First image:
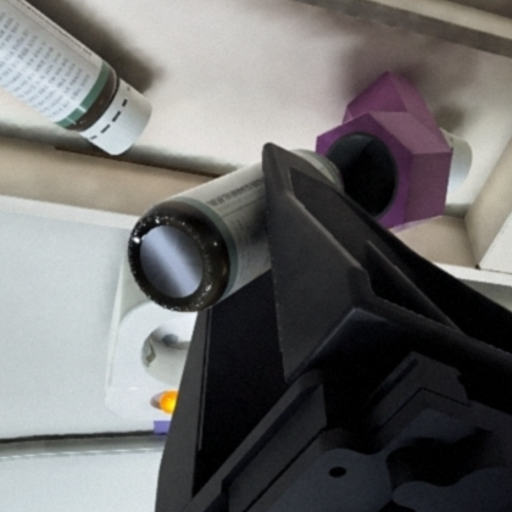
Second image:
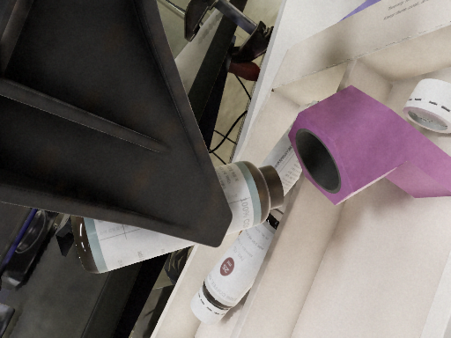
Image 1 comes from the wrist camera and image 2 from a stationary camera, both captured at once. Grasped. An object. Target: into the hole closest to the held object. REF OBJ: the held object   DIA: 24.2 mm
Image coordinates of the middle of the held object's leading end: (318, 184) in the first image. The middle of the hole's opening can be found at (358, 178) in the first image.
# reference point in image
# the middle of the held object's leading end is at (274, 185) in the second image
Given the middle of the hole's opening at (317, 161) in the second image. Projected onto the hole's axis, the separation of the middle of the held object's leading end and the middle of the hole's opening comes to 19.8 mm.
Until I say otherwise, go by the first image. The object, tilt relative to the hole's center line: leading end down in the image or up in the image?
Up

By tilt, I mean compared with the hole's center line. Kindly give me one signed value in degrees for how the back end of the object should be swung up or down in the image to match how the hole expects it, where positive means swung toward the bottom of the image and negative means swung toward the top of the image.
-10.3°

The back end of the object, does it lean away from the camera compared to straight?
No

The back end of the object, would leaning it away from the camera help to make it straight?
Yes

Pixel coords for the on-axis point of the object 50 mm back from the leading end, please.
(222, 235)

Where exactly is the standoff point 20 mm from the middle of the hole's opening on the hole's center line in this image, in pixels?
(318, 182)

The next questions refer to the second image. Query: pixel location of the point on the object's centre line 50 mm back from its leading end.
(140, 223)

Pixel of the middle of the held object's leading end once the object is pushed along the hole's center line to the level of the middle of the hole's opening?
(317, 161)

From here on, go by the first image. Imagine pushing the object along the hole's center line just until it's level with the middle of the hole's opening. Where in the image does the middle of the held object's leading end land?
(357, 180)
